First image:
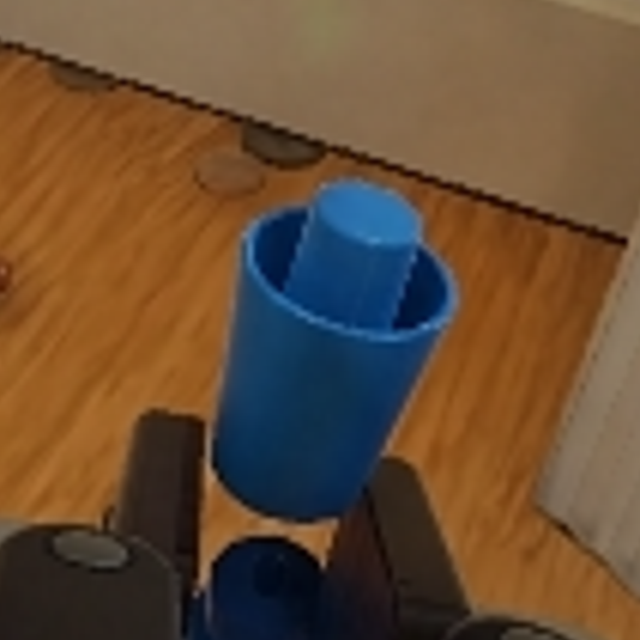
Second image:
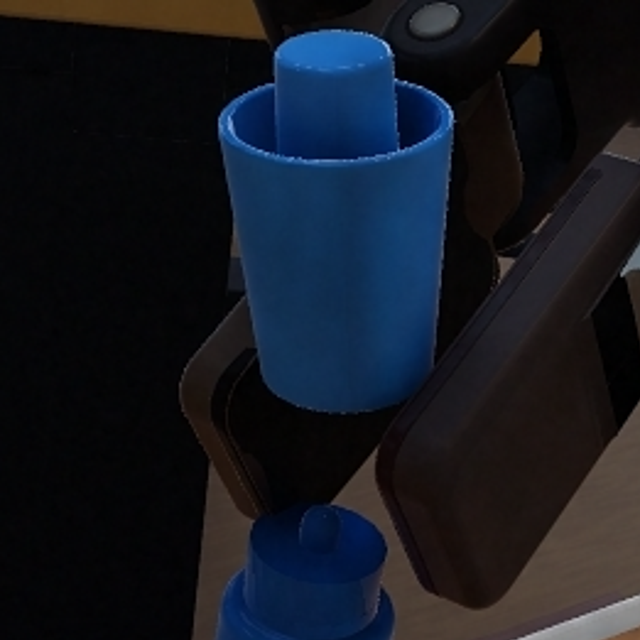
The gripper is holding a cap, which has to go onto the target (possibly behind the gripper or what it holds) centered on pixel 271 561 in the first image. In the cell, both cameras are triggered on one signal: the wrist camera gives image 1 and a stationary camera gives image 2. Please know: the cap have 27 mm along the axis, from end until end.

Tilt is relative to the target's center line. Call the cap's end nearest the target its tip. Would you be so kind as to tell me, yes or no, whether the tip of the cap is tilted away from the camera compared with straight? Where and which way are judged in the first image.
No
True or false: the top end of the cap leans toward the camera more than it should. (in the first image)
False
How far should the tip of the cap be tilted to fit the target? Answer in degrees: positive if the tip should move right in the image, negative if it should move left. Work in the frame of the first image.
+7°
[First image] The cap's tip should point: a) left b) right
b
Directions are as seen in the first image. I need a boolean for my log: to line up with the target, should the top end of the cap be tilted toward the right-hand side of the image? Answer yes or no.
no
